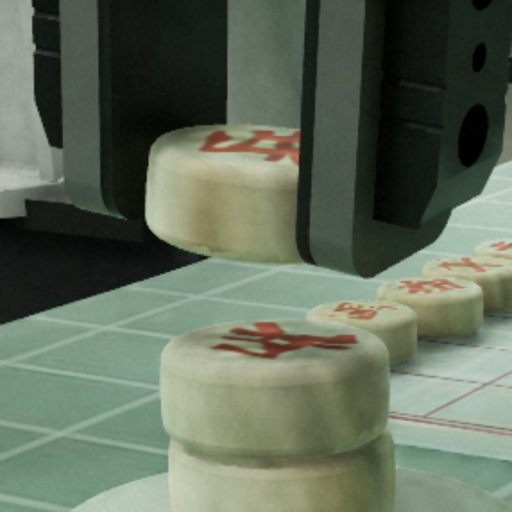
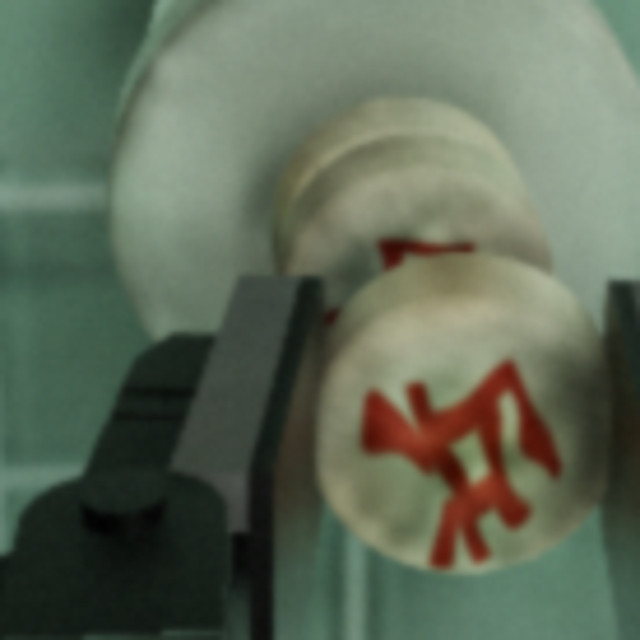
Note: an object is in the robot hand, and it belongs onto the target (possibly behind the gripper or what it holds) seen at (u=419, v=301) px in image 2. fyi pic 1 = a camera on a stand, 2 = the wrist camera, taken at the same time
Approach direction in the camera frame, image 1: [0.03, 0.96, 0.26]
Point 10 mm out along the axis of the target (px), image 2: (430,358)
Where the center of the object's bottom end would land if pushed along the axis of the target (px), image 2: (449,315)

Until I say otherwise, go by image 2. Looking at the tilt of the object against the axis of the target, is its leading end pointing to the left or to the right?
Right

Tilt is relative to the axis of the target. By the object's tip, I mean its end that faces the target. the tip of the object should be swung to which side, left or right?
left

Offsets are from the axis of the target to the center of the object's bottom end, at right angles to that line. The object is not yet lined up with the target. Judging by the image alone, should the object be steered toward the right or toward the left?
Toward the left

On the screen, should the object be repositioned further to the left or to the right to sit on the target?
It should be repositioned further to the left.
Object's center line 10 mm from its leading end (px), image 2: (463,446)
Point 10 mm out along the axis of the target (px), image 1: (272,252)
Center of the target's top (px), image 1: (274,342)
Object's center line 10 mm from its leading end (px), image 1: (266,146)
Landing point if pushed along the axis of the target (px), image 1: (260,336)

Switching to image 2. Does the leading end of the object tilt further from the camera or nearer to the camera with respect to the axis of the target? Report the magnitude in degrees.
Further, 1.2 deg

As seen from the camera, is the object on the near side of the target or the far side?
far

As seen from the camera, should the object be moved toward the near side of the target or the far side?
near
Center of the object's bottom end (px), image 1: (258,236)
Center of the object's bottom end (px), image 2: (464,380)
